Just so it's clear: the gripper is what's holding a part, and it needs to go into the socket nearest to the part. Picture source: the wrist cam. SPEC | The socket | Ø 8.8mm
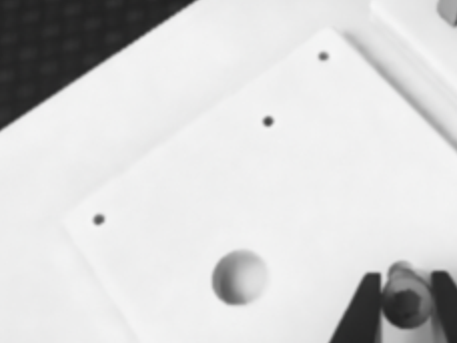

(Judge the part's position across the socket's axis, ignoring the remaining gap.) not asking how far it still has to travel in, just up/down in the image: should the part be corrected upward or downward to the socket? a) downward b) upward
b

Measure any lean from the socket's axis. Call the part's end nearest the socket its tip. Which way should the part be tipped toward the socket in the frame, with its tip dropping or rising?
dropping

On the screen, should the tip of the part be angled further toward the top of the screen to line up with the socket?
No

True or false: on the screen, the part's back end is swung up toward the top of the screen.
False

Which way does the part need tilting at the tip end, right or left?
Right

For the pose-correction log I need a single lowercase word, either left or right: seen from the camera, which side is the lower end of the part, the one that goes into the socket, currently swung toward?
left
